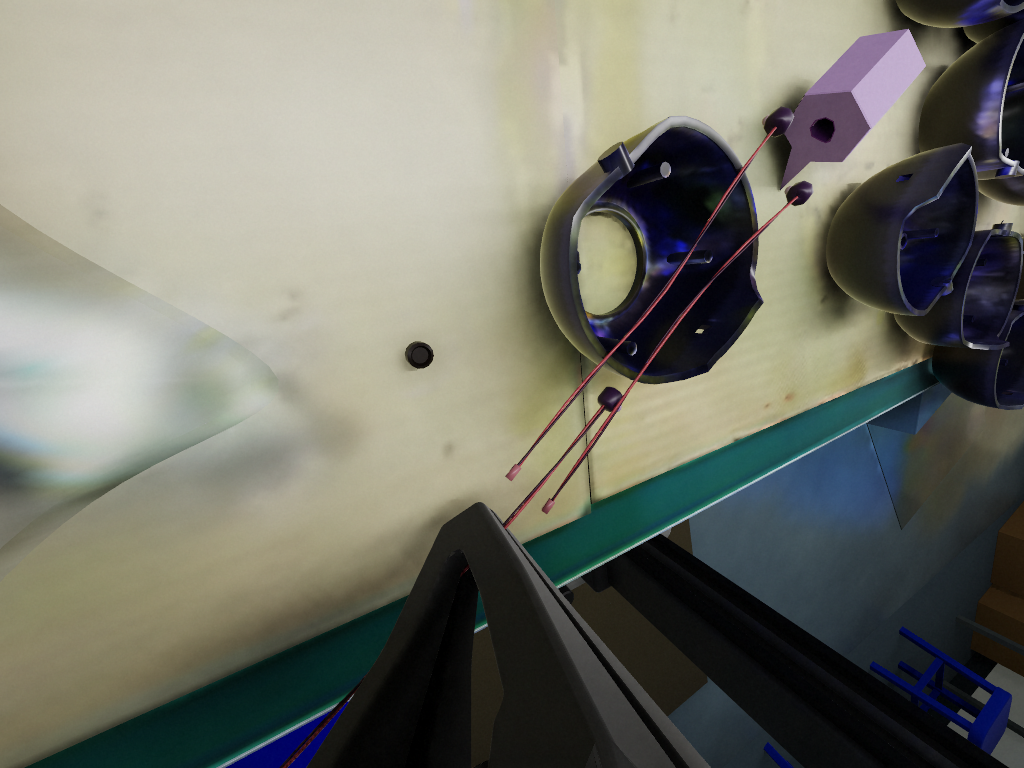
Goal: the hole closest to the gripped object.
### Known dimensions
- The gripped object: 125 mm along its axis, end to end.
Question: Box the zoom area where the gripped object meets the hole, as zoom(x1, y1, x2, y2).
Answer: zoom(490, 80, 970, 560)
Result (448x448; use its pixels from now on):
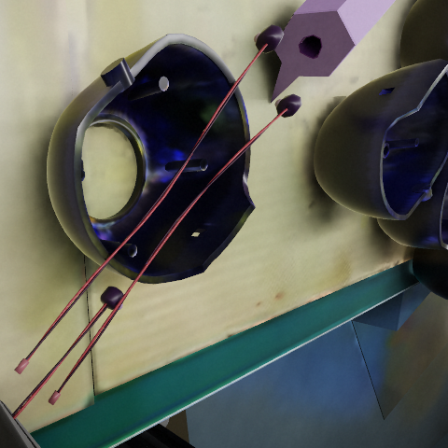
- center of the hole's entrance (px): [311, 46]
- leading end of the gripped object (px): [118, 291]
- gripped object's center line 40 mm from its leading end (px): [26, 396]
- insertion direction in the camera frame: [0.68, -0.71, 0.19]
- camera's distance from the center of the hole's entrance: 19.9 cm
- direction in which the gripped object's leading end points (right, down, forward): [0.67, -0.71, 0.18]
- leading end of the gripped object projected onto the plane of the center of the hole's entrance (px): [338, 46]
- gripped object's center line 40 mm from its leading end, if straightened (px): [25, 395]
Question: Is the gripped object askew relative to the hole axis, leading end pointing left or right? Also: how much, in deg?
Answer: left, 0.6 deg
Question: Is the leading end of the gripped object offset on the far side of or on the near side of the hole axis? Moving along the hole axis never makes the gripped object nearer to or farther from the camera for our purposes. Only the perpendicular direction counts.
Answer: near side
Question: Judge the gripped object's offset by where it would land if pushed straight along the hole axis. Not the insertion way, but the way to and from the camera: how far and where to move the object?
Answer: 4.8 mm farther from the camera
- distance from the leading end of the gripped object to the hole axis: 8.6 mm
